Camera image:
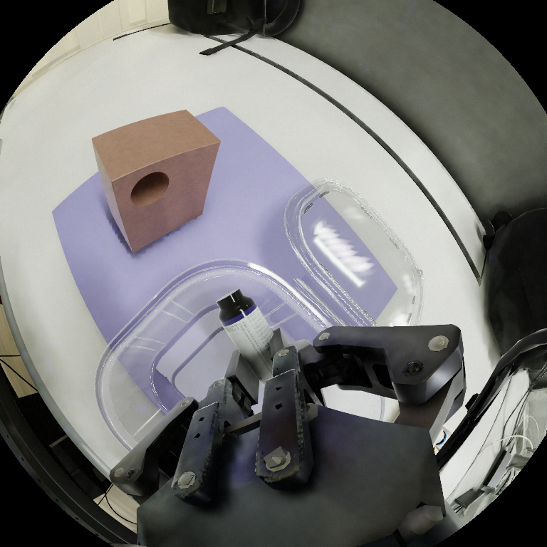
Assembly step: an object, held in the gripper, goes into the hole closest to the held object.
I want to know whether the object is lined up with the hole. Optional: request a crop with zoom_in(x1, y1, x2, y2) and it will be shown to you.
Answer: zoom_in(110, 120, 440, 450)
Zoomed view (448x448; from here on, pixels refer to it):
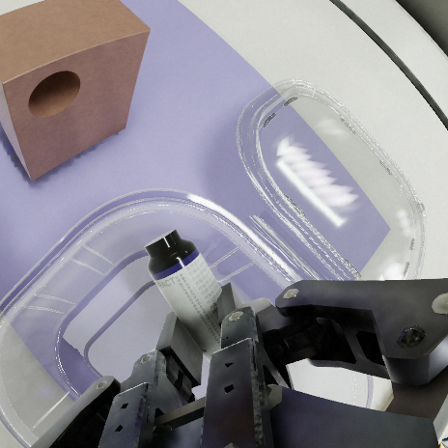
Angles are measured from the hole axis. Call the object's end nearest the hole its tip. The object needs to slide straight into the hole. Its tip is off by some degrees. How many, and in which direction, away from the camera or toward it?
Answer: 10.2 degrees, toward the camera.
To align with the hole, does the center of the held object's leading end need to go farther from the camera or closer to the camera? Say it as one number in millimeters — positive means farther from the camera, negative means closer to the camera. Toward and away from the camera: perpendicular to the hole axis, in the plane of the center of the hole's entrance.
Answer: -16.3
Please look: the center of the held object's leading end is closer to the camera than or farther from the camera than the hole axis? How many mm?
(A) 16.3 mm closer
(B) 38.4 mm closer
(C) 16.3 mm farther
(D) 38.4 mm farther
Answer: C
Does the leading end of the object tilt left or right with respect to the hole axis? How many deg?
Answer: 9.0° right
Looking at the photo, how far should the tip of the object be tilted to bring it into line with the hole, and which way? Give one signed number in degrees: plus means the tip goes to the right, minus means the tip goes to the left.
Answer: -9.0°
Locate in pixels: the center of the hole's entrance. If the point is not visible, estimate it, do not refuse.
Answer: (55, 95)
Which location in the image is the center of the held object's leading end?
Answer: (159, 237)
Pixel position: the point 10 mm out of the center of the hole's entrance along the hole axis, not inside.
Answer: (64, 108)
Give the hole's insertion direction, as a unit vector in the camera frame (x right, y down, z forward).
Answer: [-0.64, -0.76, 0.04]
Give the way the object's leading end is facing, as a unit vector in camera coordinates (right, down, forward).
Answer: [-0.48, -0.87, -0.10]
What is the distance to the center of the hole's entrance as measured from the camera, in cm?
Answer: 14.4 cm
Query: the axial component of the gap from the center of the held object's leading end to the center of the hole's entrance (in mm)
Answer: 79.5
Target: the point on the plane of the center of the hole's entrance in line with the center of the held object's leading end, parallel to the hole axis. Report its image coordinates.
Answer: (65, 111)
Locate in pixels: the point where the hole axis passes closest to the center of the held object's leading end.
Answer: (157, 233)
